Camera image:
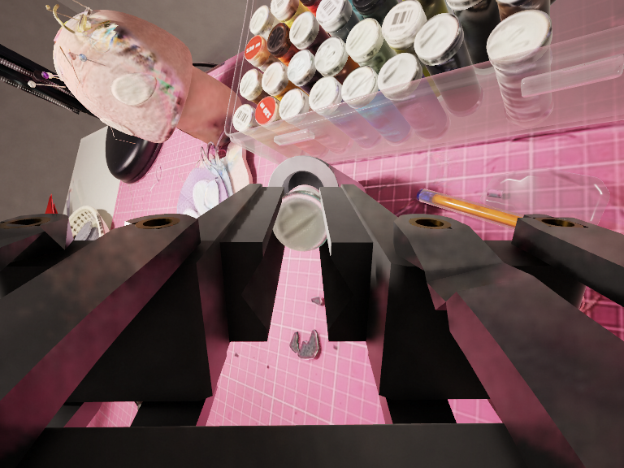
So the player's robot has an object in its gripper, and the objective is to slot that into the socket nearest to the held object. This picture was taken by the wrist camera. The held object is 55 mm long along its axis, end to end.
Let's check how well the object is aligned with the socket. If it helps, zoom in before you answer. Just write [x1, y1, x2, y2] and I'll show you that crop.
[250, 150, 350, 250]
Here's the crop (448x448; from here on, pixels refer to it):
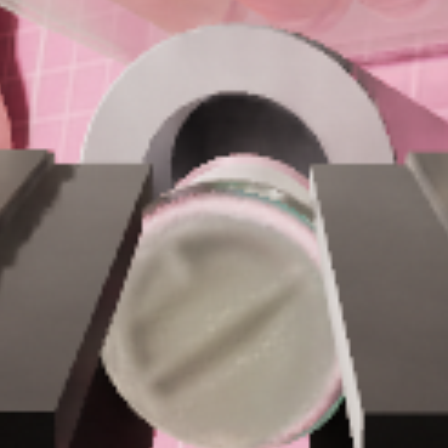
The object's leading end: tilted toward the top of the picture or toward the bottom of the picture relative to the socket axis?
down
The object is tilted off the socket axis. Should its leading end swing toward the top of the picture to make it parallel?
yes
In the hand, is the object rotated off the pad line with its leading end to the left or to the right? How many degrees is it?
right, 1.7°
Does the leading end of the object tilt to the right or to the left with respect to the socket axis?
left
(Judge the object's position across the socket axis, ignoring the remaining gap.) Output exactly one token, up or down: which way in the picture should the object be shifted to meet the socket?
up
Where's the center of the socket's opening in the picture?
(237, 190)
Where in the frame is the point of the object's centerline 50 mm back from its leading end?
(225, 293)
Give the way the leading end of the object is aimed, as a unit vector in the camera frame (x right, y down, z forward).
[0.01, -0.16, 0.99]
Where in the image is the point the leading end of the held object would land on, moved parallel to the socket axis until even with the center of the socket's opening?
(250, 241)
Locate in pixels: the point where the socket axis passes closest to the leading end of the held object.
(234, 193)
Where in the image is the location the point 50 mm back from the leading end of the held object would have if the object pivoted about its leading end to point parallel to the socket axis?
(191, 336)
